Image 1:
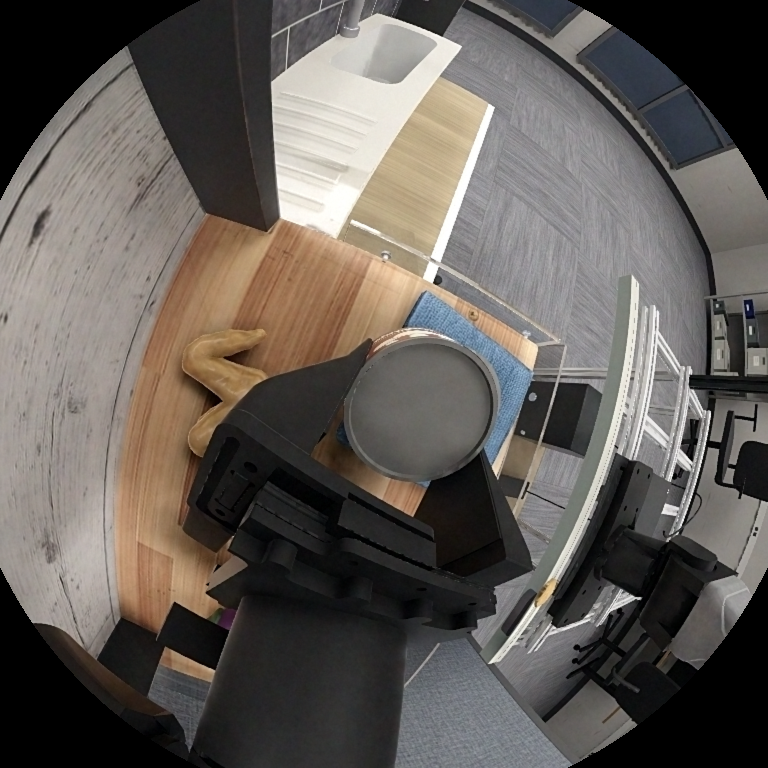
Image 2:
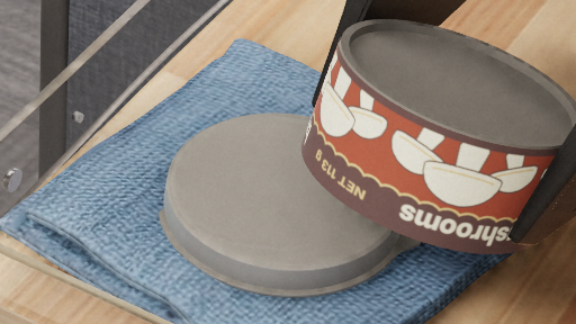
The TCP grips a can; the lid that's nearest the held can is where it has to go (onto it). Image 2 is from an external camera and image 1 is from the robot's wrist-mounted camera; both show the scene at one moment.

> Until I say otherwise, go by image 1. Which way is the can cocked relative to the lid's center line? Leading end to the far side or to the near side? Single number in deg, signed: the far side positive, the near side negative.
8.6
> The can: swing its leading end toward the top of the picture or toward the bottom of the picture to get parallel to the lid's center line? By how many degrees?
down, 17.5°
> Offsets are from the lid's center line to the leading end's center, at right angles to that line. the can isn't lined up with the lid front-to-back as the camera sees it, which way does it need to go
back, away from the camera
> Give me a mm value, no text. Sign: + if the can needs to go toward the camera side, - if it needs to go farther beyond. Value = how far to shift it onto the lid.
-35.5
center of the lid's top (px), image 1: [460, 400]
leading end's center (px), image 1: [412, 392]
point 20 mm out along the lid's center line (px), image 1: [479, 403]
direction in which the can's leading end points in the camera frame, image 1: [-0.06, -0.31, 0.95]
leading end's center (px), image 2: [422, 184]
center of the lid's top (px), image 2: [285, 186]
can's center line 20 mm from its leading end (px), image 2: [449, 116]
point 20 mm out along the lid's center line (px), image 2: [292, 127]
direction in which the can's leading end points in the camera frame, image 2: [-0.31, 0.86, 0.41]
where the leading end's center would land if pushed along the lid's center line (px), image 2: [415, 221]
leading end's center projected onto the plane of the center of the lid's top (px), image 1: [404, 390]
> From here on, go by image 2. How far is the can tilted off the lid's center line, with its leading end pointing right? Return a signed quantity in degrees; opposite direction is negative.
-11.5
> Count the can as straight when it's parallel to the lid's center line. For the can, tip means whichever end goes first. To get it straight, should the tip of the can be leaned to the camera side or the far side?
Lean it 15.8° to the far side.
